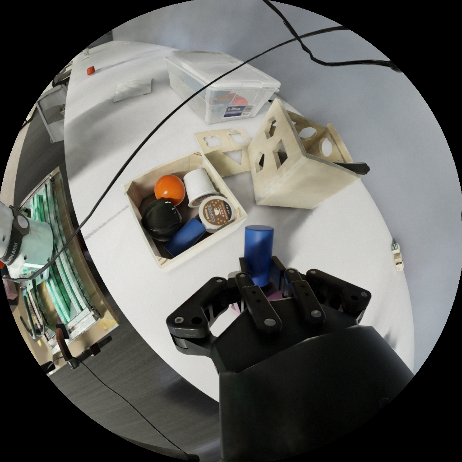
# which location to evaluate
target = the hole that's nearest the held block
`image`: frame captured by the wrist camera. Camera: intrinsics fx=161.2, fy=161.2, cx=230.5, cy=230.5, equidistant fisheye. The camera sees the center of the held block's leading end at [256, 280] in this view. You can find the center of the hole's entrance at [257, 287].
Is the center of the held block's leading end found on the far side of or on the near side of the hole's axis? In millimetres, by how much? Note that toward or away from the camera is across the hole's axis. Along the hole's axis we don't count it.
1.9 mm to the far side
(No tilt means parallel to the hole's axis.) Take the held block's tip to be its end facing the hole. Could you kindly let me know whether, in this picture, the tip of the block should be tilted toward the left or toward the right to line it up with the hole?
The tip should be tilted toward the right.
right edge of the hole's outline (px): [270, 284]
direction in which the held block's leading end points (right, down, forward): [-0.01, 0.98, 0.22]
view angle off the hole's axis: 58°
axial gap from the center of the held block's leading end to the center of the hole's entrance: 8.3 mm
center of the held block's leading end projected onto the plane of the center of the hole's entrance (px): [257, 286]
